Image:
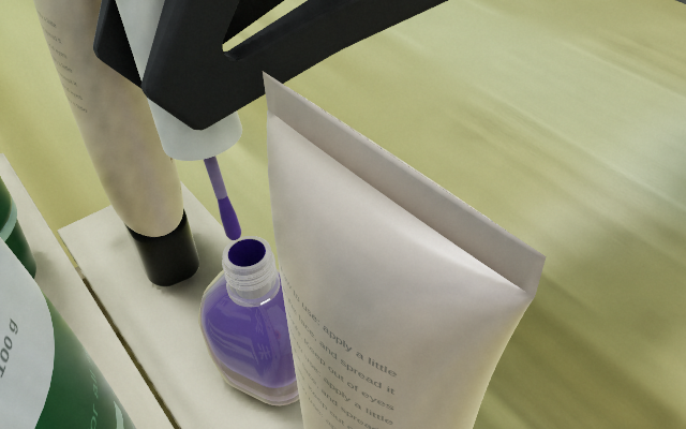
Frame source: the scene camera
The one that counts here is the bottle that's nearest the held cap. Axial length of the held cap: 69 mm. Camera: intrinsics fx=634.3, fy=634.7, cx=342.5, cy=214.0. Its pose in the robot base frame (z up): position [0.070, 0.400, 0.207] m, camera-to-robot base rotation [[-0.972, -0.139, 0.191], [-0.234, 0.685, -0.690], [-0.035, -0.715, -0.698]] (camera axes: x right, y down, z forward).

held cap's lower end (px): (235, 236)
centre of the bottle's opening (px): (246, 252)
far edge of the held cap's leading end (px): (234, 231)
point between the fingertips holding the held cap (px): (144, 93)
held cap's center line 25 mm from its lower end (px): (206, 149)
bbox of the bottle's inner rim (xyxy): [228, 238, 265, 266]
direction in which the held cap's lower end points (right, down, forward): [0.14, 0.78, 0.61]
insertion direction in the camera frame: [0.03, 0.72, 0.70]
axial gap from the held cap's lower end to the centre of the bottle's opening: 4.0 mm
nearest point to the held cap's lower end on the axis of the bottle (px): (244, 240)
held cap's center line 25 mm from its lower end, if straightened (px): (217, 156)
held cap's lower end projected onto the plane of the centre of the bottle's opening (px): (237, 248)
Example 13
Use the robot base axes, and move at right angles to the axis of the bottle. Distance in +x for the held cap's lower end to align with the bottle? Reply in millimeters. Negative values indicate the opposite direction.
-2.7
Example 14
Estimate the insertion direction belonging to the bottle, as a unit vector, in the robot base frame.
[0.00, 0.00, -1.00]
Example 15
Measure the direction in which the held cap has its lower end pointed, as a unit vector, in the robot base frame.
[-0.13, 0.08, -0.99]
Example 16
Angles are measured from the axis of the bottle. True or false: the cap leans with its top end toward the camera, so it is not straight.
False
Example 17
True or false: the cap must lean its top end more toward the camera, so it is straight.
True
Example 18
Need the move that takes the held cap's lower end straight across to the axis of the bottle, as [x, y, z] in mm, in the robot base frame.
[-2.7, 0.9, 0.0]
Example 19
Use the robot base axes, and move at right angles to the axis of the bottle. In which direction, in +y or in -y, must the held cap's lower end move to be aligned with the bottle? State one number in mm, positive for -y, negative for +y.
-0.9
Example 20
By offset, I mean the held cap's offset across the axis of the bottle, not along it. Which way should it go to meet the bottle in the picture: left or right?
Right
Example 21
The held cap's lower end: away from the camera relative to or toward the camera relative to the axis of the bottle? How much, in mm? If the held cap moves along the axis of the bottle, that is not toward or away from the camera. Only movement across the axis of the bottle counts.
2.1 mm away
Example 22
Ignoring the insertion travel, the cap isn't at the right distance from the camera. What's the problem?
It's too far from the camera.
